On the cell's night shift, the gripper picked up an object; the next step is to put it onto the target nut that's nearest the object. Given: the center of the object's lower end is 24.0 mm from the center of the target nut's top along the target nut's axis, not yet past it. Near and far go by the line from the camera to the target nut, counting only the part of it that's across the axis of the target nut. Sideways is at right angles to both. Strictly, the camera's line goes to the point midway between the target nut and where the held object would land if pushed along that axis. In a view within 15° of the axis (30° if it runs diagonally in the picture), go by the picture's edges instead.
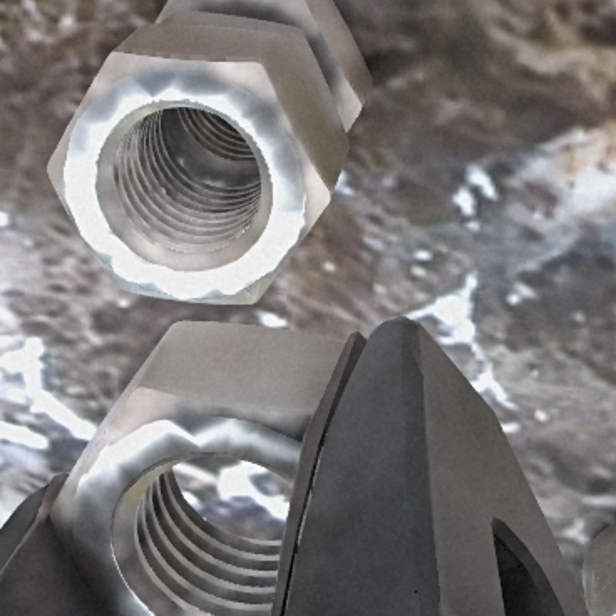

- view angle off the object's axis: 35 degrees
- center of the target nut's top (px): x=181, y=187

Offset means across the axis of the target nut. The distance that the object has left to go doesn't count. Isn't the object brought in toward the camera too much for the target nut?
No
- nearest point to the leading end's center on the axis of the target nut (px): x=103, y=303
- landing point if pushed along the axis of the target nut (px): x=310, y=319
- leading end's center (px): x=261, y=458

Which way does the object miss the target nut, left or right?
right

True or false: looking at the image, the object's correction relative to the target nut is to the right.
False
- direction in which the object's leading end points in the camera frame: [0.22, -0.46, 0.86]
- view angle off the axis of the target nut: 26 degrees
